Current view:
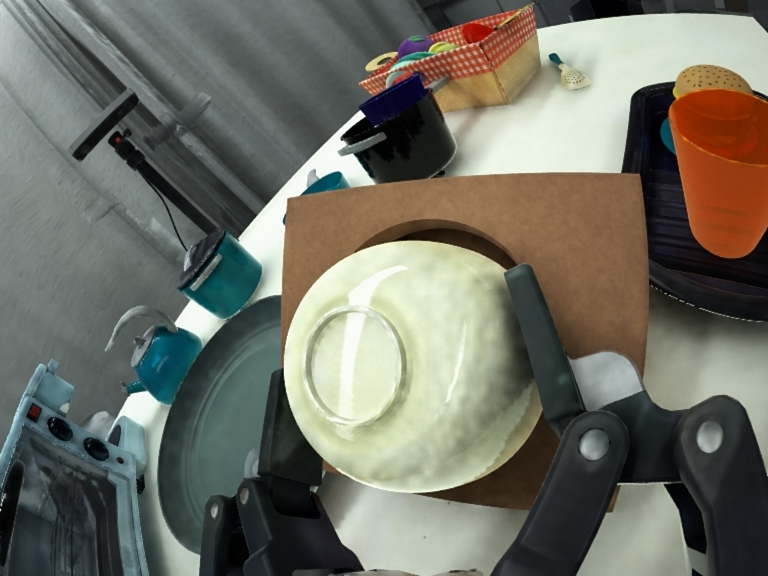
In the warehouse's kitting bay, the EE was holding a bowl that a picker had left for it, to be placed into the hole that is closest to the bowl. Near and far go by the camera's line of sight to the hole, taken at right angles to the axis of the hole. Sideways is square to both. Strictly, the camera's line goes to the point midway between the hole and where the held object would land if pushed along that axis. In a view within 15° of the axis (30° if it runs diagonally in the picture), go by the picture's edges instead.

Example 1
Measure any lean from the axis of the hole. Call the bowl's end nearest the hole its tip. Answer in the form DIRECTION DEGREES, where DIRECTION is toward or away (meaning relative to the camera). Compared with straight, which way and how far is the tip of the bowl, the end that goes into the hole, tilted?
toward 3

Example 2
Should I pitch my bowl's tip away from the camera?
Yes.

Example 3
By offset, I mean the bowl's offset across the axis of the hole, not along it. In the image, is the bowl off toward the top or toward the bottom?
Bottom

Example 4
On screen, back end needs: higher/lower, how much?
Lower, 12°

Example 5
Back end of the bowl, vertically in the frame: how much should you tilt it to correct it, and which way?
12°, down
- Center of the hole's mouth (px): (423, 330)
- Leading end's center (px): (419, 365)
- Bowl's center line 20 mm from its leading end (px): (387, 366)
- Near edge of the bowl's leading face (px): (539, 310)
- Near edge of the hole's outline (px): (530, 279)
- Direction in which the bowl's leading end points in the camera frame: [0.52, 0.20, 0.83]
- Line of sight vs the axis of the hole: 18°
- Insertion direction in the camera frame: [0.40, 0.04, 0.91]
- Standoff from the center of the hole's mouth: 15.1 mm
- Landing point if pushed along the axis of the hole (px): (431, 358)
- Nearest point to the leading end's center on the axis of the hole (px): (409, 334)
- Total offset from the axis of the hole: 10.6 mm
